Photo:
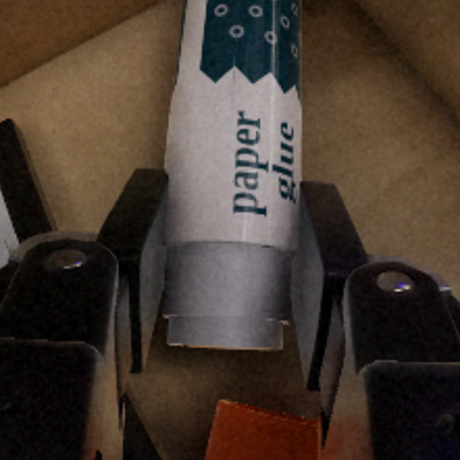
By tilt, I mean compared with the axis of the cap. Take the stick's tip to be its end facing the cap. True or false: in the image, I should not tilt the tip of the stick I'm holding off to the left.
False
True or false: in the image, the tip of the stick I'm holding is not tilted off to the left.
True
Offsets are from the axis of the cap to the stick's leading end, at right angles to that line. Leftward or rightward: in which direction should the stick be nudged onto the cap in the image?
Rightward
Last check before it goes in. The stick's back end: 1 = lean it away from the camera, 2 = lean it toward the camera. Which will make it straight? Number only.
1
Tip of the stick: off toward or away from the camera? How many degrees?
Away, 3°
